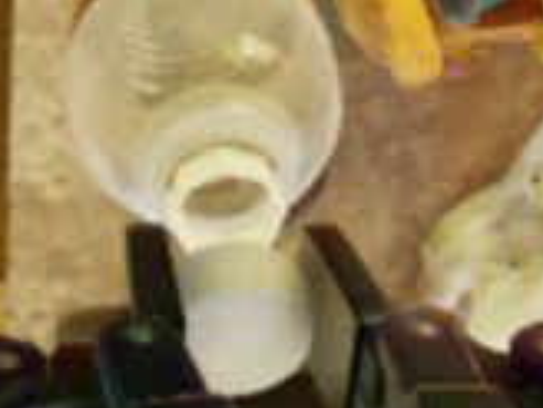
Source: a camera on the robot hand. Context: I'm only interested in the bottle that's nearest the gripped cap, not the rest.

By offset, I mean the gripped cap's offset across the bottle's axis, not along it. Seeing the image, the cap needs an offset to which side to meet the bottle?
The right
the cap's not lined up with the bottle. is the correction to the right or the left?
to the right
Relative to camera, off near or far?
Far
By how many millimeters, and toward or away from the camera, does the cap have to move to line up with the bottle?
6 mm toward the camera.
